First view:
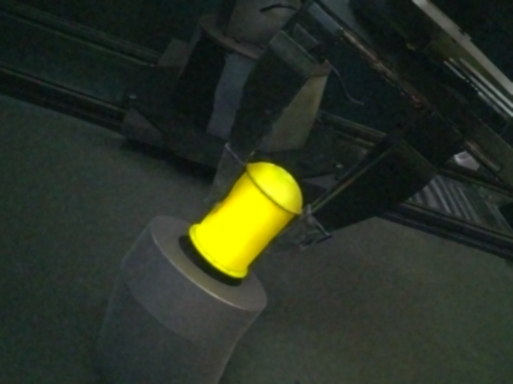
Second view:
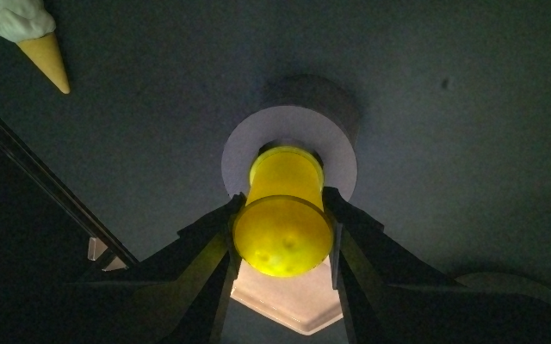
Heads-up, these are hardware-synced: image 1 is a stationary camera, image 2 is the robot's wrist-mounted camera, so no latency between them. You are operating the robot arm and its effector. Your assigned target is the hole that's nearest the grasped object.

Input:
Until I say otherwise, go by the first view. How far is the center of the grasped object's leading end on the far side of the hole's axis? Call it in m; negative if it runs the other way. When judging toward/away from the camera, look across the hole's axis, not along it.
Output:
-0.0003
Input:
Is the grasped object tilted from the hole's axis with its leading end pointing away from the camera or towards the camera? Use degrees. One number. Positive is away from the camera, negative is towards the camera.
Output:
4
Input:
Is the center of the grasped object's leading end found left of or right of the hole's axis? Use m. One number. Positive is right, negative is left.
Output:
0.0002
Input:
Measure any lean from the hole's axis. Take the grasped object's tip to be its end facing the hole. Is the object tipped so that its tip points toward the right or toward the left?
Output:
Its tip points toward the left.
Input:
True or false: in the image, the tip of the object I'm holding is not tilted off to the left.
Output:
False
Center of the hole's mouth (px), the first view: (210, 260)
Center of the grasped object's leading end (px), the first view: (217, 251)
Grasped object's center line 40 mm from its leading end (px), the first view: (272, 190)
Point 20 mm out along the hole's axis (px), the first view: (235, 227)
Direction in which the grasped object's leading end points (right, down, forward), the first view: [-0.64, 0.72, 0.26]
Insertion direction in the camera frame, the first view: [-0.60, 0.78, 0.19]
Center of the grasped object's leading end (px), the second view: (286, 179)
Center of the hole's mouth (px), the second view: (286, 174)
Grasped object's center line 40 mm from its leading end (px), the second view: (282, 236)
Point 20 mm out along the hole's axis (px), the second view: (282, 193)
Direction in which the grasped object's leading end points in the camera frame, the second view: [0.07, -0.45, 0.89]
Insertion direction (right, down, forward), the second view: [0.14, -0.38, 0.91]
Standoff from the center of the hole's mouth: 0.0055 m
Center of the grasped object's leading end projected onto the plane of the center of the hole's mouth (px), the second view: (287, 175)
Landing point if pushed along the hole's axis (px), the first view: (210, 260)
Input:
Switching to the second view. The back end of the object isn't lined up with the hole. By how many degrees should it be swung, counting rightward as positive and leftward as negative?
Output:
-5°
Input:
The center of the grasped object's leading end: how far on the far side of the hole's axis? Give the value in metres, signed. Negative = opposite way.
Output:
0.0002
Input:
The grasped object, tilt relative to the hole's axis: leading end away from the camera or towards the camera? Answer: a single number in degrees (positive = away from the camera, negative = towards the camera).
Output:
-3
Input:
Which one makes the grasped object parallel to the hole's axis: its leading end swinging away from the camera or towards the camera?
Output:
Away
